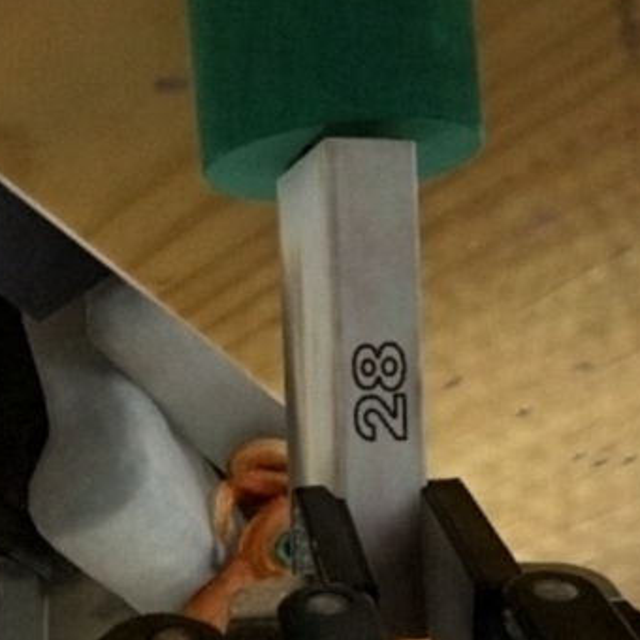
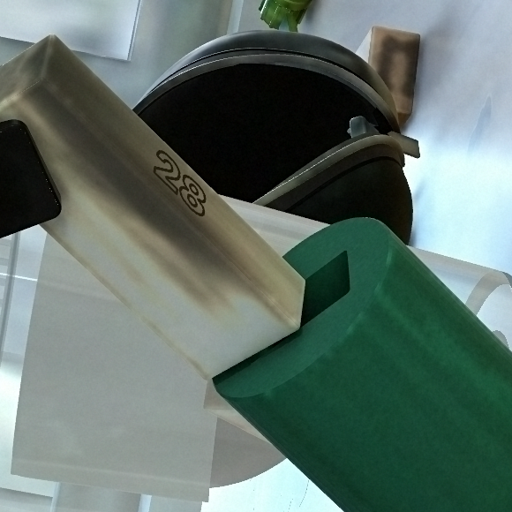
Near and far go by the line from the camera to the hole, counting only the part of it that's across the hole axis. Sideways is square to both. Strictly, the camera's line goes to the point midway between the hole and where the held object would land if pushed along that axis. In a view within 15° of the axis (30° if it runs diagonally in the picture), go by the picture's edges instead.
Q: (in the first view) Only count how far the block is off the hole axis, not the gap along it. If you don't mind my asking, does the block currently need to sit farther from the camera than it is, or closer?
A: farther
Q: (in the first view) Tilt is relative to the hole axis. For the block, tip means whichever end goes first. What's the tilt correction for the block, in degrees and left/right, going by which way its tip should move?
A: 3° left
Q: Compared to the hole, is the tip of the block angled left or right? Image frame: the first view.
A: Right.
